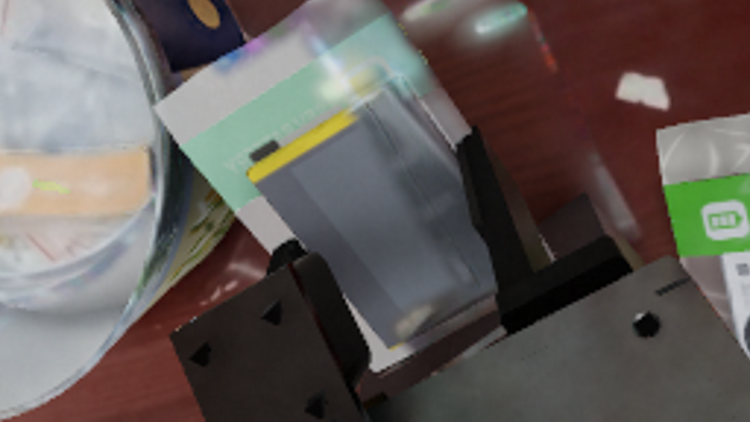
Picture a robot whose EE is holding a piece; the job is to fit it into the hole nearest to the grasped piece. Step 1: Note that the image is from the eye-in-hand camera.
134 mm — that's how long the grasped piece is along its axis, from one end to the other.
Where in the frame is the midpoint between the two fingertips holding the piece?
(395, 216)
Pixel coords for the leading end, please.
(469, 325)
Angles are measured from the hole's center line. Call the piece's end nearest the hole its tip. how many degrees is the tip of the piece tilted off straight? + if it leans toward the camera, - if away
-17°
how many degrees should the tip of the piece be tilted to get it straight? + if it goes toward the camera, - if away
+17°
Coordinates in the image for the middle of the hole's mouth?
(462, 357)
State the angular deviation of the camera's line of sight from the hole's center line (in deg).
67°
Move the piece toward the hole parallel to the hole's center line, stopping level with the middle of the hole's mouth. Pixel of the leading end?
(480, 339)
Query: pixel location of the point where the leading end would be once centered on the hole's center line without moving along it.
(451, 343)
